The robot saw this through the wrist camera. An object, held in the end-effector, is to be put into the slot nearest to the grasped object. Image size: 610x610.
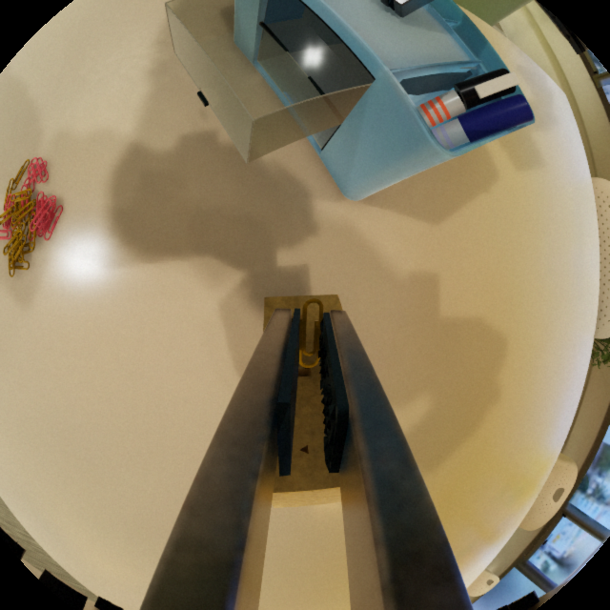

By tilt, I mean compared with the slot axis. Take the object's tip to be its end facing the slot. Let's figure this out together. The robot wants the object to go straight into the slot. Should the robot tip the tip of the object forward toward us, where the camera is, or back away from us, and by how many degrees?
Back away from us, 11 degrees.
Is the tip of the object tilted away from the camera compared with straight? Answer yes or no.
no
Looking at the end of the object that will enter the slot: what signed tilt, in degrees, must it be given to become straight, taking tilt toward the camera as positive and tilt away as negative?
-11°
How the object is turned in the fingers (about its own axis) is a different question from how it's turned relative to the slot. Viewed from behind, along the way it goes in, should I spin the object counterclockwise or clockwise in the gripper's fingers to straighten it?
clockwise
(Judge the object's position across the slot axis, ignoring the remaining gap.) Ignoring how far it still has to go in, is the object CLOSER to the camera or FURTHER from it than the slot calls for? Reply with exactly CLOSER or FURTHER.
FURTHER
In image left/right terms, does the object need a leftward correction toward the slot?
Yes
